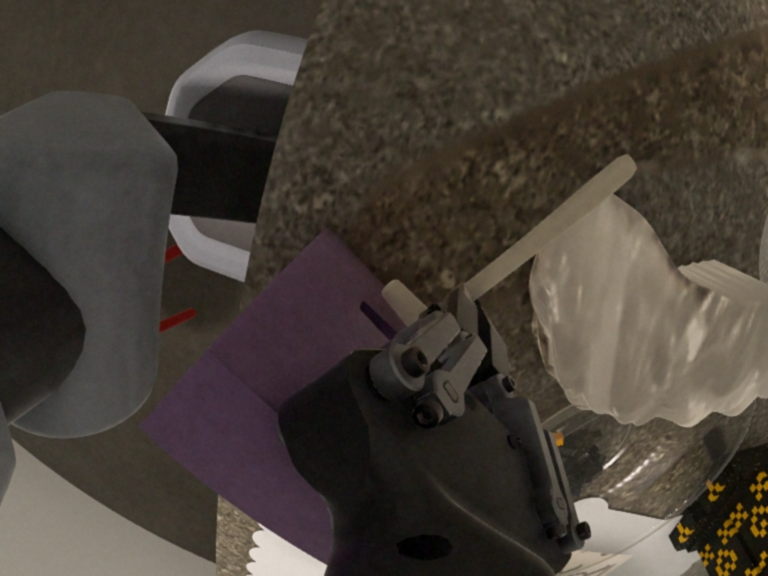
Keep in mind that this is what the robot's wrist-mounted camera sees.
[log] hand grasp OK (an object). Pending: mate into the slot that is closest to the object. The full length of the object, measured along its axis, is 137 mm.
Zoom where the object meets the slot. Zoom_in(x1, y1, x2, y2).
zoom_in(270, 20, 680, 430)
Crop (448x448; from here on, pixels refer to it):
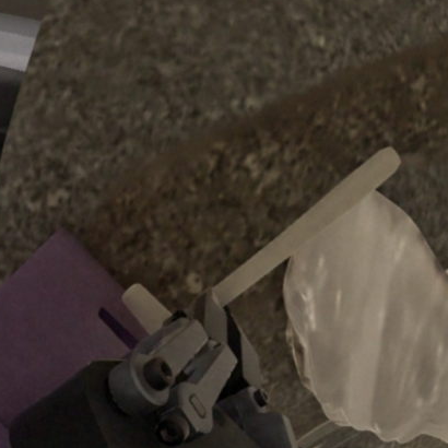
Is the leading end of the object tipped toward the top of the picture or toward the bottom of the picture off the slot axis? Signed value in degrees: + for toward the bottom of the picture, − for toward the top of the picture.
-1
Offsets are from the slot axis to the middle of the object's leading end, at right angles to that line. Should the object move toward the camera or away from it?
toward
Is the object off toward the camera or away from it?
away
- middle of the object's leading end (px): (158, 343)
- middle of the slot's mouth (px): (143, 354)
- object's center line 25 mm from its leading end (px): (202, 310)
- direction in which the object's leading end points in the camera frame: [-0.74, 0.60, 0.29]
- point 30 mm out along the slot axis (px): (197, 312)
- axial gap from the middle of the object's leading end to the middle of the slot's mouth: 4.9 mm
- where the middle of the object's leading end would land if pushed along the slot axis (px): (150, 349)
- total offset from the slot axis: 10.7 mm
